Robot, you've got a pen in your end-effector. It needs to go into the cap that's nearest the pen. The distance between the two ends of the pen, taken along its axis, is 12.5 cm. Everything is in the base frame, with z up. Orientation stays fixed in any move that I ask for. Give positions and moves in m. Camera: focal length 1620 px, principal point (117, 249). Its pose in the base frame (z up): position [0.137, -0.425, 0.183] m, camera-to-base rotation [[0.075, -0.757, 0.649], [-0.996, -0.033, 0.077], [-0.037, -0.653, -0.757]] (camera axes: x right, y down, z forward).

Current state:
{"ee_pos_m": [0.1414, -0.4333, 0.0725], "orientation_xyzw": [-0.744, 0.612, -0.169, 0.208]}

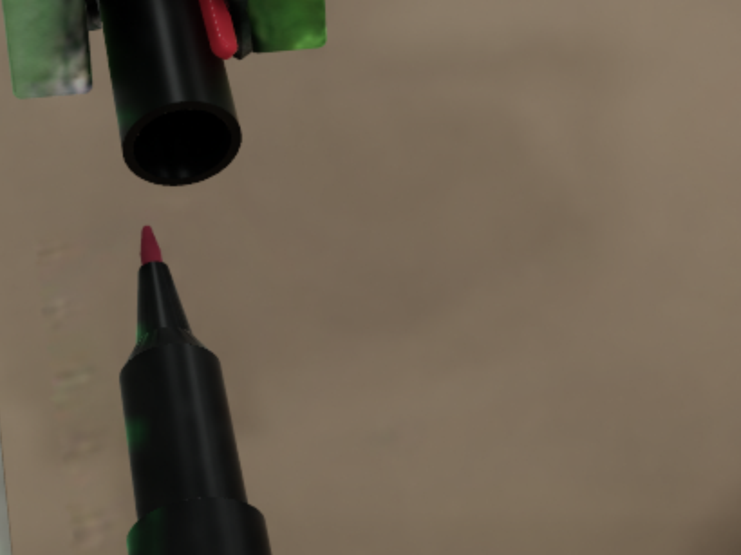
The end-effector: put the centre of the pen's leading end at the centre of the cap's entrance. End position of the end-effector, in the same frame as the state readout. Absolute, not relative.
[0.1479, -0.4362, 0.0763]
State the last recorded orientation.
[-0.744, 0.612, -0.169, 0.208]
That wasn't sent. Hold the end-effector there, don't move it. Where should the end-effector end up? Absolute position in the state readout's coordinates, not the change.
[0.1414, -0.4333, 0.0725]
